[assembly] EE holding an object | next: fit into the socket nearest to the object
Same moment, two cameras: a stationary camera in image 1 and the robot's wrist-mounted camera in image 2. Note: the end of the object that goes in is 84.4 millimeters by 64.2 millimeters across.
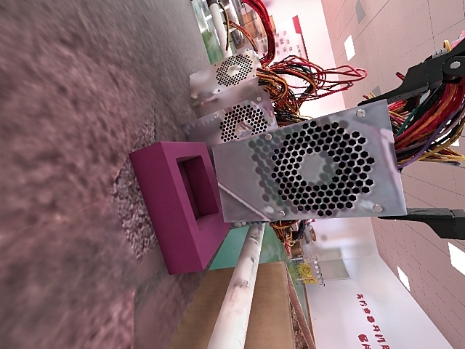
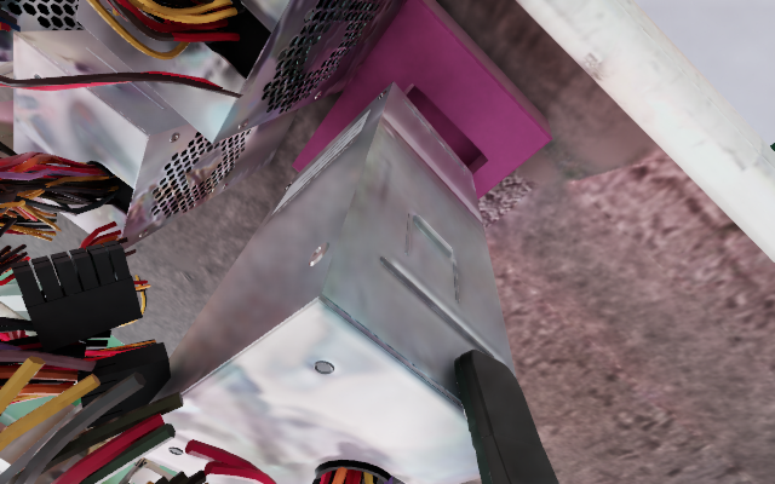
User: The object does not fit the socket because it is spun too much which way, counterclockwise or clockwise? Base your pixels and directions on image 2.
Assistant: clockwise
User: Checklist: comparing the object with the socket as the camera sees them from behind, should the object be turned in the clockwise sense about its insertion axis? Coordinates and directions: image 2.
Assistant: No
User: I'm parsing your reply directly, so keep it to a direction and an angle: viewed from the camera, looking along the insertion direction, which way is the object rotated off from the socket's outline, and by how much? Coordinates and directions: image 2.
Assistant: clockwise 7°
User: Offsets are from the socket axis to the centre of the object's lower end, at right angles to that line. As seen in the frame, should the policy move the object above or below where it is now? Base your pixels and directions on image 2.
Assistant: Below
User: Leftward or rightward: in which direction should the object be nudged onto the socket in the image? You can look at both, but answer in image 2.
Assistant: Rightward
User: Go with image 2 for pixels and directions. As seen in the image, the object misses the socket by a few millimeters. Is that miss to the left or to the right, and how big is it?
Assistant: To the left, 6.8 mm
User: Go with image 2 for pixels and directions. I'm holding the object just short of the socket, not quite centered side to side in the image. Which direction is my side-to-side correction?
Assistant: Rightward.
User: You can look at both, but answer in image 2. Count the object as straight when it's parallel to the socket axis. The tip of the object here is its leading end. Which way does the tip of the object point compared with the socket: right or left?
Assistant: Left
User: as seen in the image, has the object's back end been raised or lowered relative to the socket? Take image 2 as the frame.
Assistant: it's been lowered.
